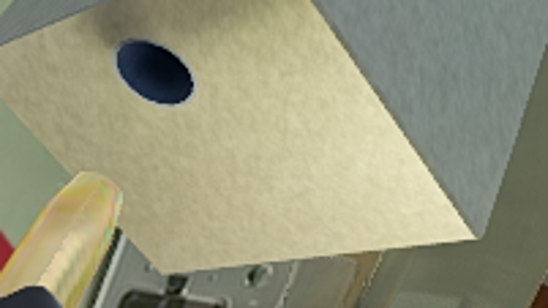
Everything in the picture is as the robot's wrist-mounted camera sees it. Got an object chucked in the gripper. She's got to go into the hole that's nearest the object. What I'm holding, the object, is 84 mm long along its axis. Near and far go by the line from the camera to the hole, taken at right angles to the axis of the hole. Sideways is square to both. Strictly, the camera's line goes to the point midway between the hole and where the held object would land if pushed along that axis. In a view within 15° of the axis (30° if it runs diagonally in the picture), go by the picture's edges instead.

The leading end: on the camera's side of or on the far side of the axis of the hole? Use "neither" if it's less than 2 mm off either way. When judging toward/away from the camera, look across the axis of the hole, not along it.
Far side

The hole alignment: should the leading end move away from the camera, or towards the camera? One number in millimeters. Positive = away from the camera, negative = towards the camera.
-4.3

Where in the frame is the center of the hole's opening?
[154, 73]

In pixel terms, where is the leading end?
[103, 182]

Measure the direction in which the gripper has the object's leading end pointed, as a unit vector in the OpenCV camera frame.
[0.42, -0.74, 0.53]

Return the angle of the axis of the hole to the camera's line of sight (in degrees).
51°

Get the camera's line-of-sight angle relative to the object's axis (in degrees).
61°

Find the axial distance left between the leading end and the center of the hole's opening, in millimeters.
14.6 mm

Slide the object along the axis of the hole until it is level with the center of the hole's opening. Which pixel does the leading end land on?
[156, 100]

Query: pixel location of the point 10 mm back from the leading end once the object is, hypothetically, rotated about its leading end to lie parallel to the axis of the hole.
[62, 246]

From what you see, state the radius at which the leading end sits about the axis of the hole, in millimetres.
4.8 mm
